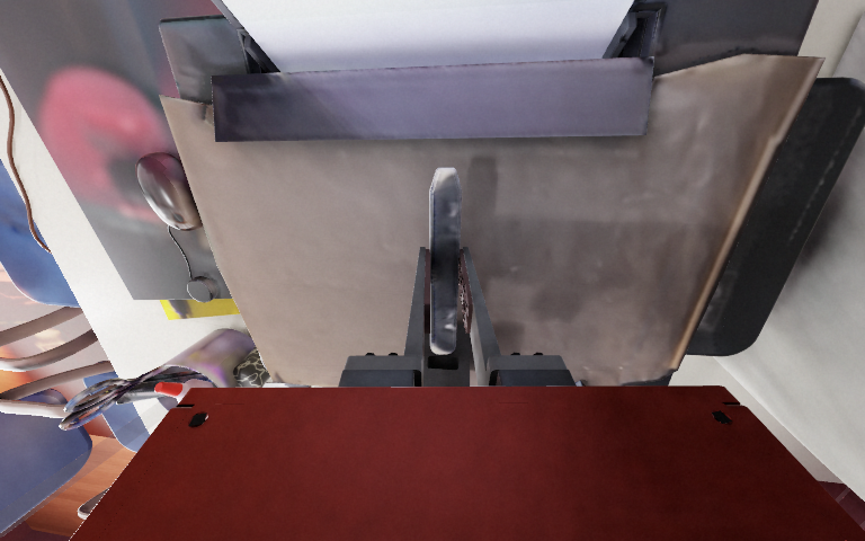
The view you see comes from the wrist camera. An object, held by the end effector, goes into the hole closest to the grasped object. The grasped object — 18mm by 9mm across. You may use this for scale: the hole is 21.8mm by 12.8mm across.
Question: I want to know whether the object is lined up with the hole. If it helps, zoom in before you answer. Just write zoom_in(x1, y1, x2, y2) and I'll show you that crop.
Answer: zoom_in(370, 260, 500, 390)
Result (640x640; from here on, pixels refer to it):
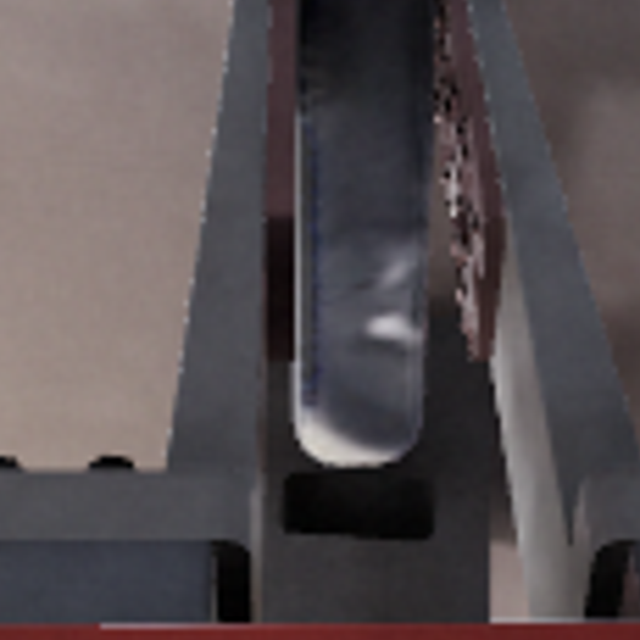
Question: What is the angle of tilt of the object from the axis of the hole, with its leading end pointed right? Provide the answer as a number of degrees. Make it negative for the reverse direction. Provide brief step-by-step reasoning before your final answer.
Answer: Leading end at [356, 450]
50 mm back along its center line: [362, 141]
If it were straight, that would be at [356, 141]
The difference has a component of 6.2 px right
At about 7.71 px/mm, that's 6.2 / 7.71 = 0.8 mm
Its rear end leans asin(0.8 / 50) = 1° that way, so its leading end points left
Answer: -1
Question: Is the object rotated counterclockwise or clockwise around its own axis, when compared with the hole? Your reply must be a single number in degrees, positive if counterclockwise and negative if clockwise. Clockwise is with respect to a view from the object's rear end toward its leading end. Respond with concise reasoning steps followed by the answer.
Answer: Across its leading end, its midline runs from [314, 451] to [399, 449]
Matched to the hole, that would run from [314, 447] to [399, 453]
So it's rolled about 8° counterclockwise
Answer: 8
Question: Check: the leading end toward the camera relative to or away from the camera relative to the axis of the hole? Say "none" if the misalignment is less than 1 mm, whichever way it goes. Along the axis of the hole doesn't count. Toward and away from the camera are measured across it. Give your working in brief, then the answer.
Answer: Leading end at [356, 450], hole at [357, 505]
Gap along the axis ≈ 2.6 mm
Pushed straight in, it lands at [356, 465]
Its miss has a component of 40.0 px away from the camera
Scale that way ≈ 4.74 px/mm
Offset = 40.0 / 4.74 = 8.4 mm
Answer: away
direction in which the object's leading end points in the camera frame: [0.00, 0.91, 0.41]
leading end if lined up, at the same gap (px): [357, 490]
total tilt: 1°
